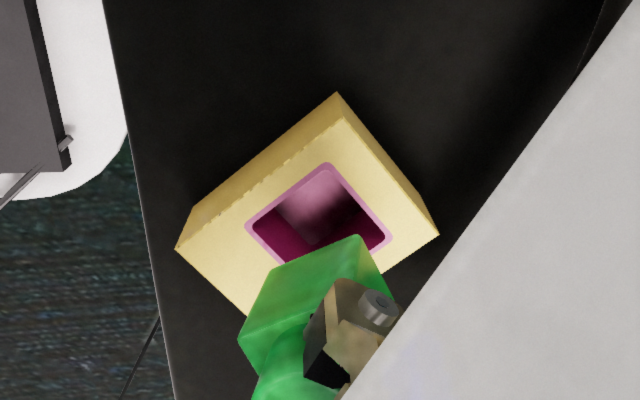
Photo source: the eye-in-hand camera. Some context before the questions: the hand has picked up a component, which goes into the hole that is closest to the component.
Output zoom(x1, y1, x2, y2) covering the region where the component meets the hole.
zoom(210, 30, 580, 400)
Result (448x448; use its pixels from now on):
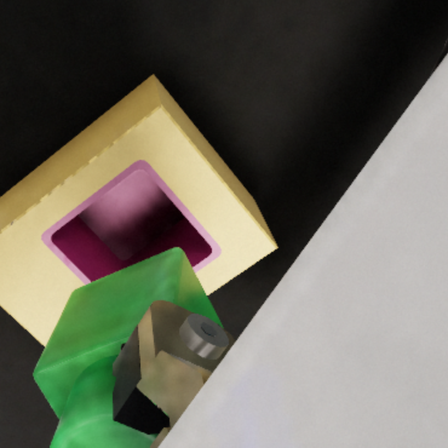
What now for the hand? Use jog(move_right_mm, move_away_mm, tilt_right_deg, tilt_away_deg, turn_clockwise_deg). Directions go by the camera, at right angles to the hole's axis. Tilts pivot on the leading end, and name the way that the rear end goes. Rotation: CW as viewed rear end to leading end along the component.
jog(-3.8, -5.0, 9, 6, -11)
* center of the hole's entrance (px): [132, 244]
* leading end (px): [152, 319]
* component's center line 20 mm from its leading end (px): [142, 363]
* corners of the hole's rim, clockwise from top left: [47, 237], [141, 165], [215, 251], [124, 315]
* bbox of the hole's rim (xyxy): [47, 165, 215, 315]
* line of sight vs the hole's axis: 28 degrees
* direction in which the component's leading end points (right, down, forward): [0.13, -0.32, 0.94]
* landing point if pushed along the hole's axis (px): [146, 258]
